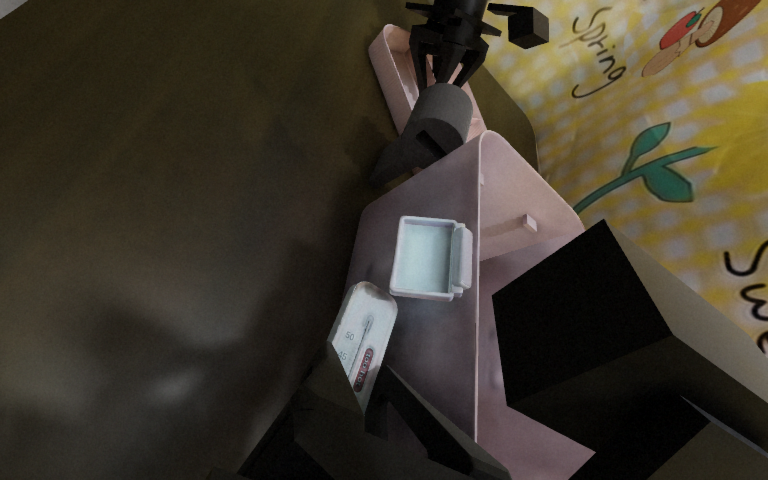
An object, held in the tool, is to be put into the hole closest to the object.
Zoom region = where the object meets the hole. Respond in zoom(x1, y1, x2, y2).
zoom(200, 100, 550, 450)
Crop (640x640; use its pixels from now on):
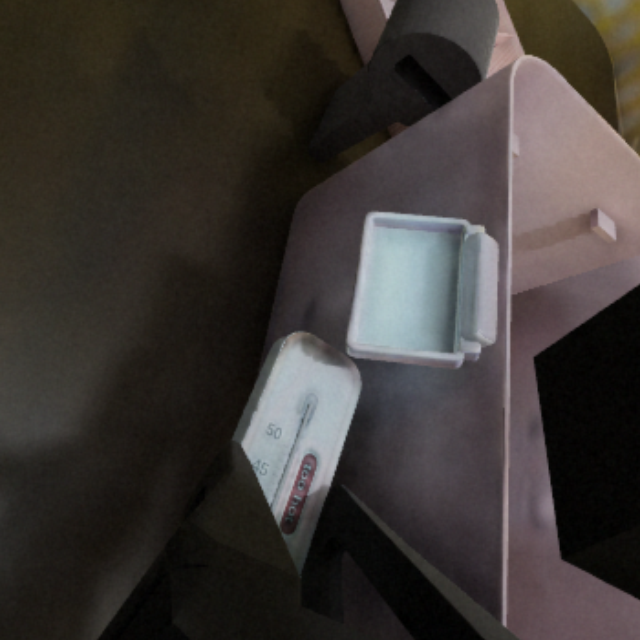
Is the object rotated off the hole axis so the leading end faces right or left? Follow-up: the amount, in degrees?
1° right
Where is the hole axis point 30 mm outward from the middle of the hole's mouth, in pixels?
[408, 128]
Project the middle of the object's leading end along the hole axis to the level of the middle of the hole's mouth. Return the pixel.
[419, 73]
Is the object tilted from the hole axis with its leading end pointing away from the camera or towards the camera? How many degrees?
4° towards
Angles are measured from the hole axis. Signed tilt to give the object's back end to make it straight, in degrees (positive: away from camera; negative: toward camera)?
-4°
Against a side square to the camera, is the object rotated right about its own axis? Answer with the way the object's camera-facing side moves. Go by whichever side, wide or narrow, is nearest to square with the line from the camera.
yes
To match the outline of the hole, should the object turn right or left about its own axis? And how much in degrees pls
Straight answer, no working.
5° right
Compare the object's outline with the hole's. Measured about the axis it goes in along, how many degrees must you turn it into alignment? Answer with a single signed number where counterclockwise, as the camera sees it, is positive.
-5 degrees
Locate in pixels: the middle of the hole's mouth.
[423, 84]
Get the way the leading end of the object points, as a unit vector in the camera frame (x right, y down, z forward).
[0.31, -0.78, 0.54]
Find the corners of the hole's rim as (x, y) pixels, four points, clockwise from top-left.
[391, 67], [409, 53], [455, 102], [436, 113]
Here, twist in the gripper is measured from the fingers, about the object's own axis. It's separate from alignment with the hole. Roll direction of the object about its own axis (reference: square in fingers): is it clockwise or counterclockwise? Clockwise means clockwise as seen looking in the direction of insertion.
clockwise
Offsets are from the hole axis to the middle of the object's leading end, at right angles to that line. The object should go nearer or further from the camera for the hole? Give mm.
Further, 5.0 mm.
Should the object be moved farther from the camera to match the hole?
Yes
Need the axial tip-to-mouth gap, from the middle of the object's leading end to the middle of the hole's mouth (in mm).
141.6
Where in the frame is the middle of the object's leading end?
[323, 348]
